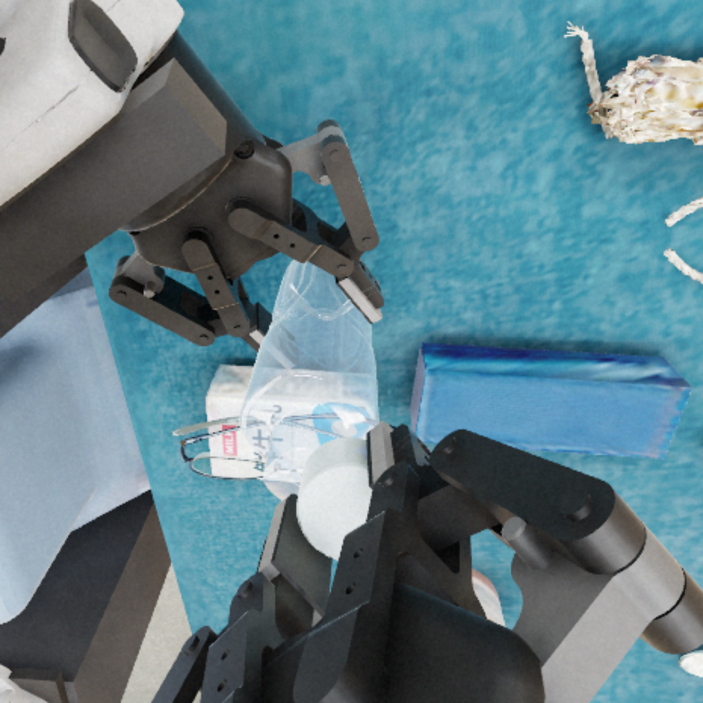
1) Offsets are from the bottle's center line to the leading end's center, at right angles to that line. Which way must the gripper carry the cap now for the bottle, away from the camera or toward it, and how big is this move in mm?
Away from the camera, 5.6 mm.
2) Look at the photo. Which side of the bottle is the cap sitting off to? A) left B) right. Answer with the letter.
B
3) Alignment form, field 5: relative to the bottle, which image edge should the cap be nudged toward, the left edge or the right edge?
Left edge
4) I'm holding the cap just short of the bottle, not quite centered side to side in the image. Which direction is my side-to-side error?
Rightward.
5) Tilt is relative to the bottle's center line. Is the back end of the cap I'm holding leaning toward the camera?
Yes.
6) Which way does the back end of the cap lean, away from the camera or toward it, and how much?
Toward the camera, 13 degrees.
